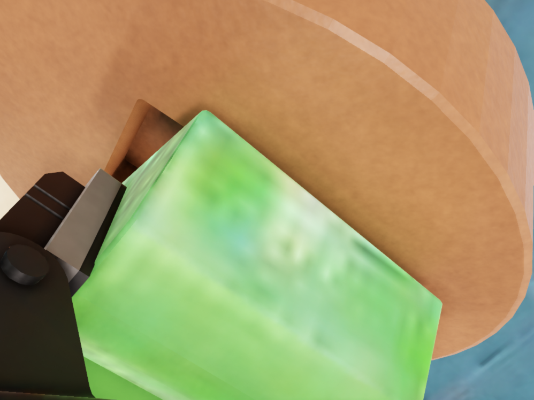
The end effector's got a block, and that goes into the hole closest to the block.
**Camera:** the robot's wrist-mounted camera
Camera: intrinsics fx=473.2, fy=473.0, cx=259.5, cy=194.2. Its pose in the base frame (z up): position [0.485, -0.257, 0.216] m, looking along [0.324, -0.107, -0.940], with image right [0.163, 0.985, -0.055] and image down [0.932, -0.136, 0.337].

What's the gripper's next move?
Tilt the block's rear end 4 deg to the near side, pivoting on its leading end. Turn it 8 deg counterclockwise, as seen from its rear end. Move the block 8 mm left and 10 mm to the far side. Then push it straight in.

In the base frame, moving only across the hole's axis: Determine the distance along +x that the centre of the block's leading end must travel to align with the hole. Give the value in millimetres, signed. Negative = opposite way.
3

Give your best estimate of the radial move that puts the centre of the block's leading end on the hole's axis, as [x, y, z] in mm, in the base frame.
[2.5, -11.1, -6.6]

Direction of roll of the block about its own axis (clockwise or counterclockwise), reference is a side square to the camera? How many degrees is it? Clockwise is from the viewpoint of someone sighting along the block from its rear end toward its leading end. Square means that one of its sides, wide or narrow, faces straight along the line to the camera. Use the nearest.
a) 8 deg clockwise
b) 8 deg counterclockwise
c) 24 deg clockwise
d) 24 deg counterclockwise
c

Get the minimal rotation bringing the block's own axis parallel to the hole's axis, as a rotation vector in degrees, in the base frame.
[-3, -3, 0]

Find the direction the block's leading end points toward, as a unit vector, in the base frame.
[-0.49, 0.42, -0.77]

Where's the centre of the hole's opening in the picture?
(216, 238)

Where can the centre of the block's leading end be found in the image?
(251, 244)

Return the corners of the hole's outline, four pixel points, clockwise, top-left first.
(138, 96), (396, 268), (262, 320), (83, 215)

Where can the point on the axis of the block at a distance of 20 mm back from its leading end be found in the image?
(215, 321)

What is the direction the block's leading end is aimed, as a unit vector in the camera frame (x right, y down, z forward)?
[0.38, -0.77, 0.52]

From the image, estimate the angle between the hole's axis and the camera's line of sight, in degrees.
62

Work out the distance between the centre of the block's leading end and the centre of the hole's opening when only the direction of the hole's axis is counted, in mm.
3

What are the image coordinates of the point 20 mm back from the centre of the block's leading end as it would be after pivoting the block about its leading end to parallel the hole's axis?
(218, 321)

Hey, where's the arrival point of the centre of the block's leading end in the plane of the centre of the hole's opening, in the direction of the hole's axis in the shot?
(256, 234)

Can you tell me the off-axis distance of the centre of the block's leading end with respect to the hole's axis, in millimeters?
13
